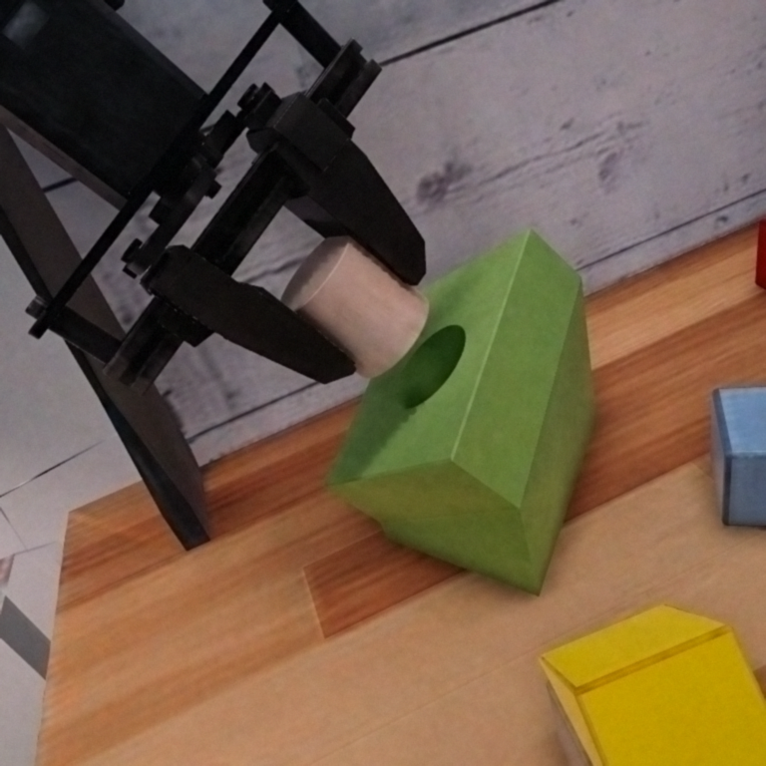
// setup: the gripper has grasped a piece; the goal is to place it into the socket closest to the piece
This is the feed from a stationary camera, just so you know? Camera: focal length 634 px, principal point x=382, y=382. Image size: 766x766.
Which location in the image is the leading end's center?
x=392, y=336
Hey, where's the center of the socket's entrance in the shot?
x=428, y=366
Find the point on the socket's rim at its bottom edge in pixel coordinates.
x=398, y=405
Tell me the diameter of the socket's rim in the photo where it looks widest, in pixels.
101 px
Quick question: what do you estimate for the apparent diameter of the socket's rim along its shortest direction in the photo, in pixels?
42 px
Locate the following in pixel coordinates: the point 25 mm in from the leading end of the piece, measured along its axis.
x=325, y=281
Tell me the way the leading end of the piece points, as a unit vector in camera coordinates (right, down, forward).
[0.72, 0.55, 0.44]
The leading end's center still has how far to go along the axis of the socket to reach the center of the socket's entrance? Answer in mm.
15 mm
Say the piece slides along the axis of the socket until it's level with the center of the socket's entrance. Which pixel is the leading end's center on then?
x=432, y=367
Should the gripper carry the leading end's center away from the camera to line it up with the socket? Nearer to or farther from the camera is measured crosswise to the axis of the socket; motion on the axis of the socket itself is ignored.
Yes
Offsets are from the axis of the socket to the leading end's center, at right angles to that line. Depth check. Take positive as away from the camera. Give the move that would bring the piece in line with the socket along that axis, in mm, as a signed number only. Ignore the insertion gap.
+2
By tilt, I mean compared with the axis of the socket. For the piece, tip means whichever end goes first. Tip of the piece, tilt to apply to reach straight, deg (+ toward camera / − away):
4°
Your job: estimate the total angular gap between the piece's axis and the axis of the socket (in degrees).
4°
